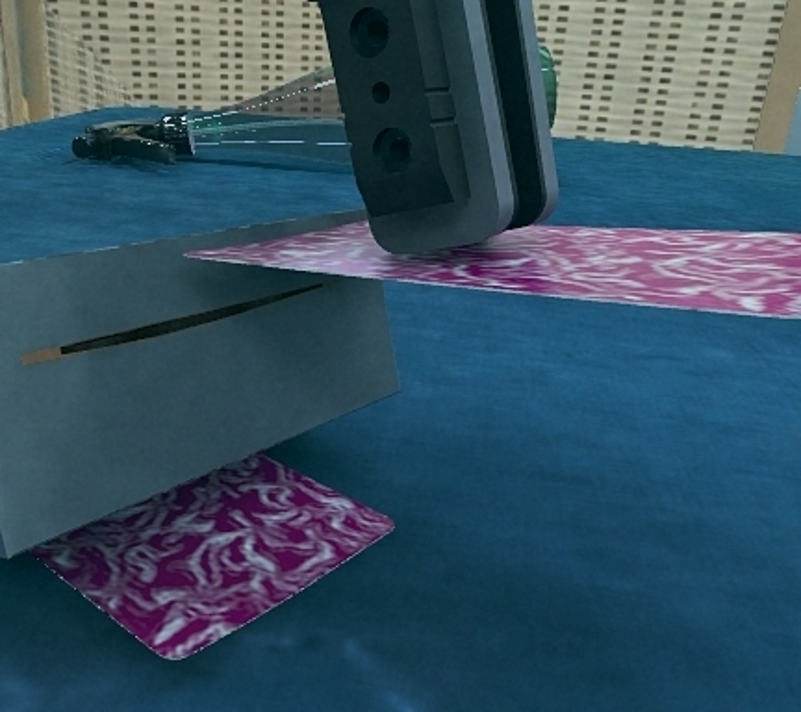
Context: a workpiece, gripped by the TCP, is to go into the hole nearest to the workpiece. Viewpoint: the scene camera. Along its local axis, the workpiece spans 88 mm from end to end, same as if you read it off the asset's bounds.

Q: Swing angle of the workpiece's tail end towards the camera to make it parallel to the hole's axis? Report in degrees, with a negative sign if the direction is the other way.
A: +5

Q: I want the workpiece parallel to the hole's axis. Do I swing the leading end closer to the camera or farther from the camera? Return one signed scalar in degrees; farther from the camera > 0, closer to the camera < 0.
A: +5

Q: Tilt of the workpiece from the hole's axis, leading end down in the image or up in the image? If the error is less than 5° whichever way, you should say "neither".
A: Up

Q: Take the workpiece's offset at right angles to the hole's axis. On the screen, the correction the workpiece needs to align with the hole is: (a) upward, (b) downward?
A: (b) downward

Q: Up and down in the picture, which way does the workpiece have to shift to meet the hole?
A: Down

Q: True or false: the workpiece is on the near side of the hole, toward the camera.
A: False

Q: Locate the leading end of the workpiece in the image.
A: x=289, y=236

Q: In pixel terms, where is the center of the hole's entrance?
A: x=211, y=316

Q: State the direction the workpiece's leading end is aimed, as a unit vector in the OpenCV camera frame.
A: [-0.80, -0.13, 0.58]

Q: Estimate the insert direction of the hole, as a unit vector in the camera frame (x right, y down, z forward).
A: [-0.73, 0.04, 0.68]

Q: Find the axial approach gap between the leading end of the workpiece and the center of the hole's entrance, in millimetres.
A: 3 mm

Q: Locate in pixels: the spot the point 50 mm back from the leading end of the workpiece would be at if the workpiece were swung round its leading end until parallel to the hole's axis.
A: x=535, y=187

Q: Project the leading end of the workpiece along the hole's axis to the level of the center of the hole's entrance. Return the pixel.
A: x=276, y=238
